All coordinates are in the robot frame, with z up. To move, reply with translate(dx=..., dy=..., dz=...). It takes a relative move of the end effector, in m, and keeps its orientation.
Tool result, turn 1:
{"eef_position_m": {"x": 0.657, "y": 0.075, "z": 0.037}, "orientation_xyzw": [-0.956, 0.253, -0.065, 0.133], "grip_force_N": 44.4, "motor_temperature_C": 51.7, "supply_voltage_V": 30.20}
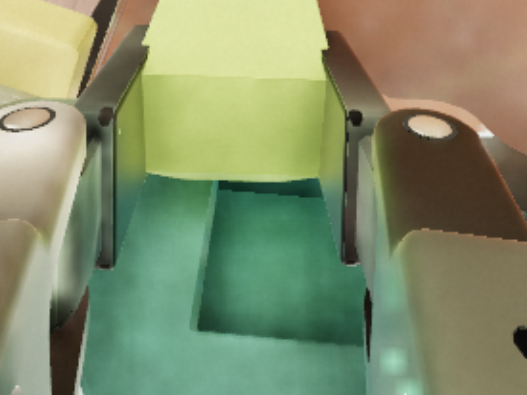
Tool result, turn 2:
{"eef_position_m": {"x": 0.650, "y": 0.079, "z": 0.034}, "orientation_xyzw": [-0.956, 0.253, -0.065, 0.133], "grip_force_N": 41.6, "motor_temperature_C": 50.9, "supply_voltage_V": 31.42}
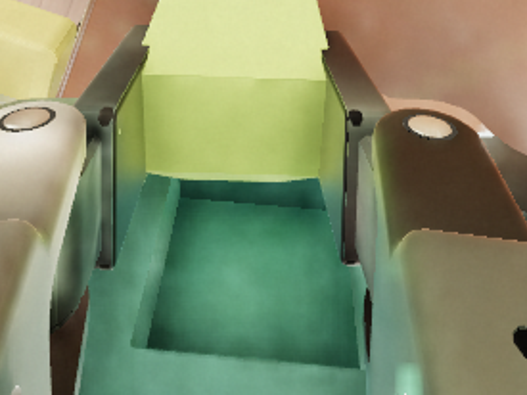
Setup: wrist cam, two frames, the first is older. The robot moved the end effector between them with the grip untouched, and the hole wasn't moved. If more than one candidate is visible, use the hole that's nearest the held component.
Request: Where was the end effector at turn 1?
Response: {"x": 0.657, "y": 0.075, "z": 0.037}
